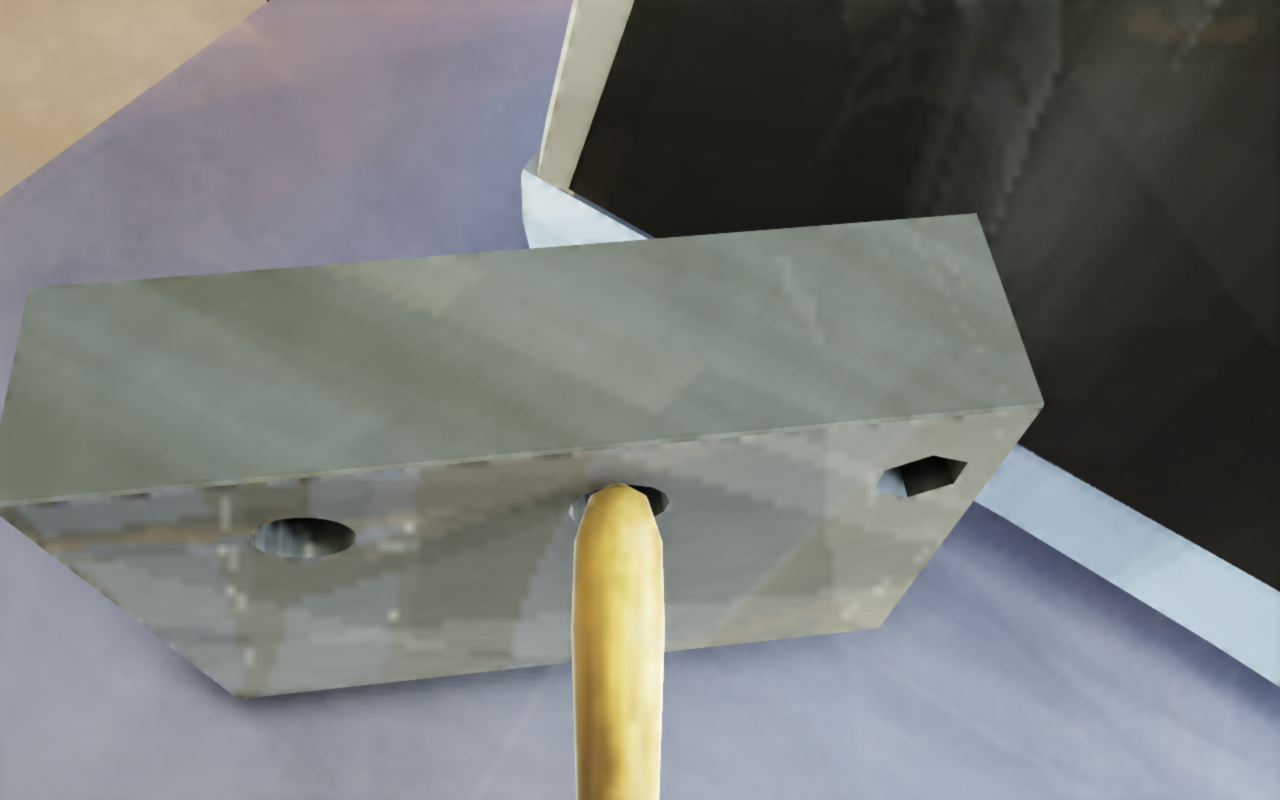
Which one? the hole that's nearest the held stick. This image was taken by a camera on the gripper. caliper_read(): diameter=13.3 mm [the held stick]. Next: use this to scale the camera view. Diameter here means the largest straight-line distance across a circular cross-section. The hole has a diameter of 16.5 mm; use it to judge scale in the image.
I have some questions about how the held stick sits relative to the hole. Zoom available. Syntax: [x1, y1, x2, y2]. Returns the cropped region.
[480, 320, 960, 800]
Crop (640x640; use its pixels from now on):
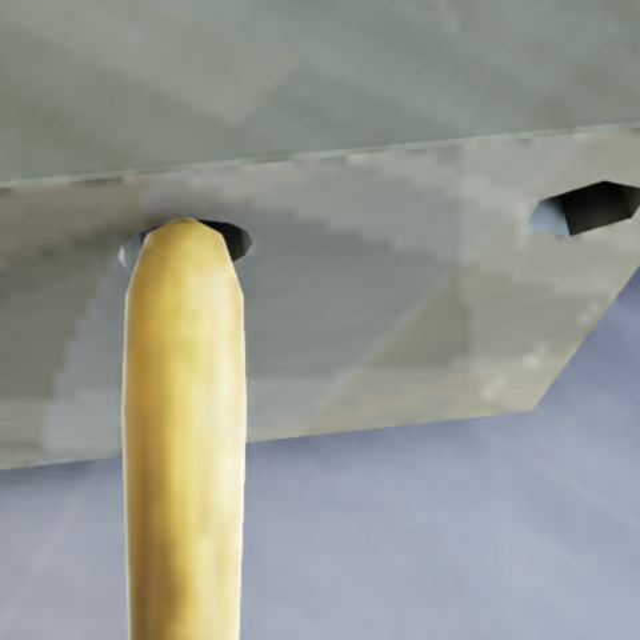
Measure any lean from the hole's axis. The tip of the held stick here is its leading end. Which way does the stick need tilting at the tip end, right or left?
Left
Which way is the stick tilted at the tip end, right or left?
Right
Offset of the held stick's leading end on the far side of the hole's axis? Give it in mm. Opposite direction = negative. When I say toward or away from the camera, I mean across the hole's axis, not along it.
-10
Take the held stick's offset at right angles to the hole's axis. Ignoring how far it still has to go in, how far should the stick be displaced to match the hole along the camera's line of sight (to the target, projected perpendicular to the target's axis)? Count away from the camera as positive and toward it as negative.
+10 mm
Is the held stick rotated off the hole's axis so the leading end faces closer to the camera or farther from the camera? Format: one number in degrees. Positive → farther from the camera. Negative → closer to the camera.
1
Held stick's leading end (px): (184, 223)
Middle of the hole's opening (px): (185, 249)
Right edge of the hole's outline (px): (252, 241)
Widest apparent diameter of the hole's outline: 136 px
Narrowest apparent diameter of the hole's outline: 53 px
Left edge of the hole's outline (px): (117, 257)
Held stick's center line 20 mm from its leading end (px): (184, 392)
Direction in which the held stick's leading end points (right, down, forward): [-0.01, -0.86, 0.50]
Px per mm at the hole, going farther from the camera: 3.3
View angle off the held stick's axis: 65°
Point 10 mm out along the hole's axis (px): (194, 327)
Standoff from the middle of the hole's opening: 1 mm
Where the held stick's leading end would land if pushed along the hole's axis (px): (183, 214)
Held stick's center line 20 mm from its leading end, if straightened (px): (204, 391)
